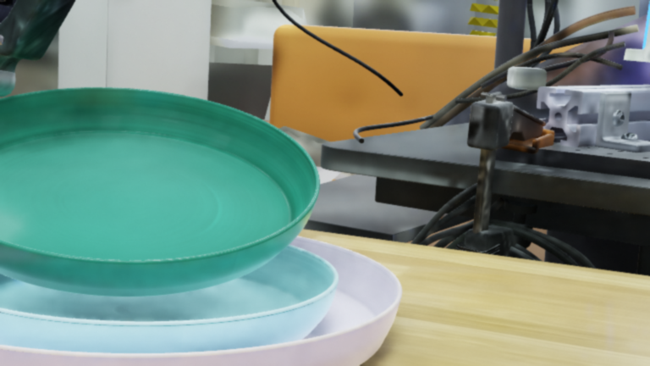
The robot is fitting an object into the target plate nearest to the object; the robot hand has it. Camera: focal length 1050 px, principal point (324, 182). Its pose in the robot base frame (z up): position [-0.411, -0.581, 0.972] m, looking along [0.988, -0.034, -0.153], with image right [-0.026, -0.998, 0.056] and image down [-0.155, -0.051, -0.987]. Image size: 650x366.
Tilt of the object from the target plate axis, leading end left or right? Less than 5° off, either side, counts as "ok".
ok
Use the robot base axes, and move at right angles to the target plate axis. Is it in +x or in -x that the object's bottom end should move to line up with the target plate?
-x
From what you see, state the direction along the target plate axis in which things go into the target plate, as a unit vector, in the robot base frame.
[0.00, 0.00, -1.00]
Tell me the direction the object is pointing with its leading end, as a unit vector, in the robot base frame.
[0.29, 0.06, -0.95]
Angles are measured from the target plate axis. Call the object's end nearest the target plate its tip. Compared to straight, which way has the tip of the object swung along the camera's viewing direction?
Away from the camera
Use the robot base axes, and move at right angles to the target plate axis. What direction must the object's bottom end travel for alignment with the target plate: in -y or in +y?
-y
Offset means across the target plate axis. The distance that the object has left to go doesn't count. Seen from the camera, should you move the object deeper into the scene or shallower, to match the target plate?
Shallower
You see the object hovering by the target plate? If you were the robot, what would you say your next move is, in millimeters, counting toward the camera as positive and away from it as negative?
+16 mm
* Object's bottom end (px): (122, 205)
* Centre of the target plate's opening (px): (140, 265)
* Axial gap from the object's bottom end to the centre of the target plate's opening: 25 mm
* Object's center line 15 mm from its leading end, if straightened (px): (122, 174)
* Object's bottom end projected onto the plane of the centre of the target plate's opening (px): (120, 257)
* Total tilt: 17°
